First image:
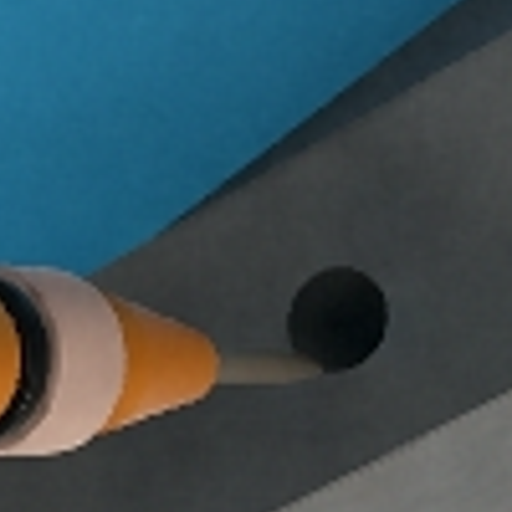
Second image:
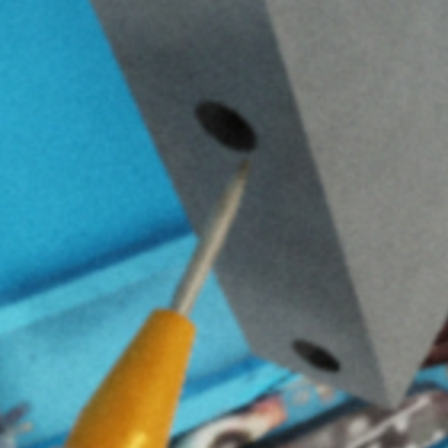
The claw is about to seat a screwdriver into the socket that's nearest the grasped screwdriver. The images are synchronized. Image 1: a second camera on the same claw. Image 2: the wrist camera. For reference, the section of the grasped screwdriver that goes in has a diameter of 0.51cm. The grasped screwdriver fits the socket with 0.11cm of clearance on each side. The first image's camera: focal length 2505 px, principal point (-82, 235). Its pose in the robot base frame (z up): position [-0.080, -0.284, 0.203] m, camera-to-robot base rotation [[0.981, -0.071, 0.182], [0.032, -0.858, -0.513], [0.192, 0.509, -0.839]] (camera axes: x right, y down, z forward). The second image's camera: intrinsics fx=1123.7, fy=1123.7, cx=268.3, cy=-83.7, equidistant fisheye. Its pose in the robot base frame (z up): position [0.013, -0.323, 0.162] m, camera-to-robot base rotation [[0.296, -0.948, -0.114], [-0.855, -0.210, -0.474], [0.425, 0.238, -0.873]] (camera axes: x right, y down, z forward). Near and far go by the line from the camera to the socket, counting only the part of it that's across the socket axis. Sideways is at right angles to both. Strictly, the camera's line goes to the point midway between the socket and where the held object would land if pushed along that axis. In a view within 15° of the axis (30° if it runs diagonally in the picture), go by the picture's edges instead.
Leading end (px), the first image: (318, 367)
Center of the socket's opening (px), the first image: (337, 319)
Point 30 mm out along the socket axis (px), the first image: (133, 217)
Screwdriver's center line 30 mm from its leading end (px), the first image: (86, 361)
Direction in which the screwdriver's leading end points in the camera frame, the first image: [0.58, 0.05, 0.82]
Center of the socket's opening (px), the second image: (226, 126)
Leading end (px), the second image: (247, 160)
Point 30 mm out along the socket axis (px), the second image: (49, 361)
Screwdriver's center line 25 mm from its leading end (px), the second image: (144, 384)
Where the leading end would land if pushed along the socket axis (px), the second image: (256, 148)
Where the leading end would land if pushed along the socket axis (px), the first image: (328, 372)
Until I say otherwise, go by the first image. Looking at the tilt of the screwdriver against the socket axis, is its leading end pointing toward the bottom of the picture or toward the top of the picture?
Up
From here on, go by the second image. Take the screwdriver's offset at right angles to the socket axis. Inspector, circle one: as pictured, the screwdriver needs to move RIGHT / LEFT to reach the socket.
Left
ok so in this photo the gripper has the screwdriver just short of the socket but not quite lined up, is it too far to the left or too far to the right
too far to the right
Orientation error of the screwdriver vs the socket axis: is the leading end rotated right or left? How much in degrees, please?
Left, 10.1°
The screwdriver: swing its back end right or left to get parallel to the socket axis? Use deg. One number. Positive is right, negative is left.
-10.1
